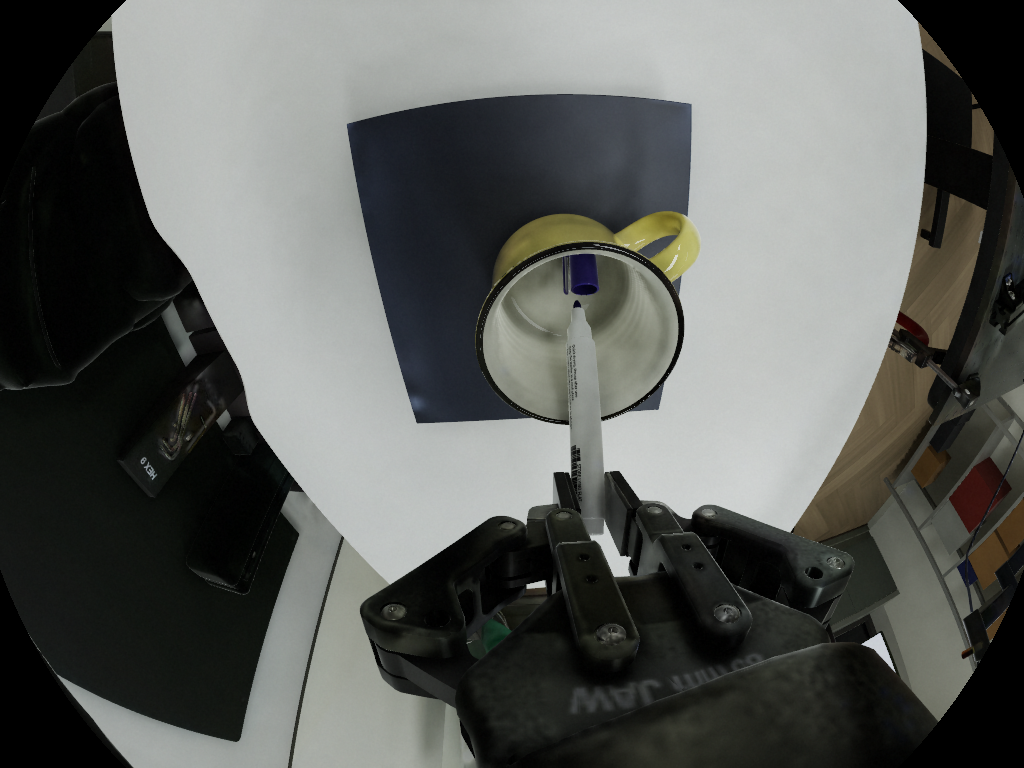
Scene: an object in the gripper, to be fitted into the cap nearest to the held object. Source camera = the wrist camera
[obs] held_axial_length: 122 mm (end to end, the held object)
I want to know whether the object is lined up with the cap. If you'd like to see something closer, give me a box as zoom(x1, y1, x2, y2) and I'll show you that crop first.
zoom(520, 260, 620, 360)
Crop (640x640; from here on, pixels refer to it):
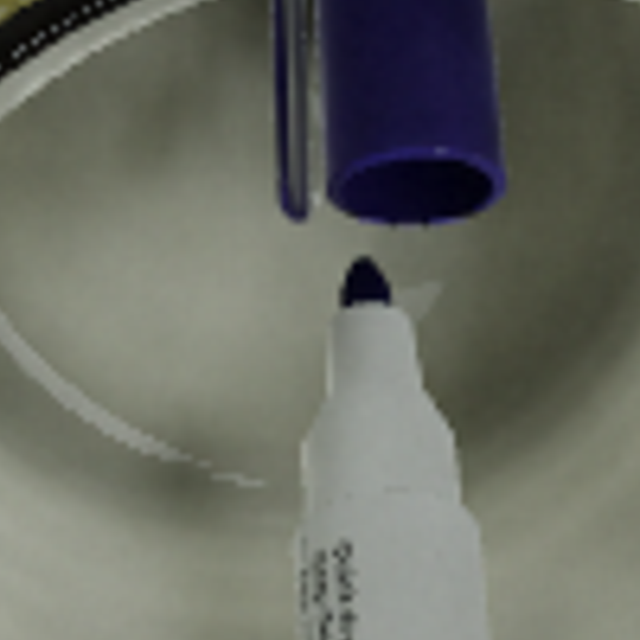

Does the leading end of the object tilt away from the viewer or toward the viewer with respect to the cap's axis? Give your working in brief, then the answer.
If it were straight, the object would be seen about 66° from end-on
It's seen about 52° from end-on
Its tail end leans 66 - 52 = 14° toward the viewer, so its leading end points away from the viewer
So: away

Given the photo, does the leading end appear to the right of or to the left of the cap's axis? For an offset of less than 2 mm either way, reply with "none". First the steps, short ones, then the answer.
Leading end at (362, 259), cap at (416, 190)
Gap along the axis ≈ 4.9 mm
Pushed straight in, it lands at (359, 208)
Its miss has a component of 58.4 px to the left
Scale that way ≈ 11.6 px/mm
Offset = 58.4 / 11.6 = 5.0 mm
So: left

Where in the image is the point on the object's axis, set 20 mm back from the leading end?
(379, 451)

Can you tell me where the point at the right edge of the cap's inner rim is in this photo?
(494, 187)

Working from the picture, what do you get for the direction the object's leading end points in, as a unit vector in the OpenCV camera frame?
[0.03, -0.90, 0.44]

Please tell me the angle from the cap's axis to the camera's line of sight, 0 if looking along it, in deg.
65

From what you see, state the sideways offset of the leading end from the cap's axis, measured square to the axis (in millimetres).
5.9
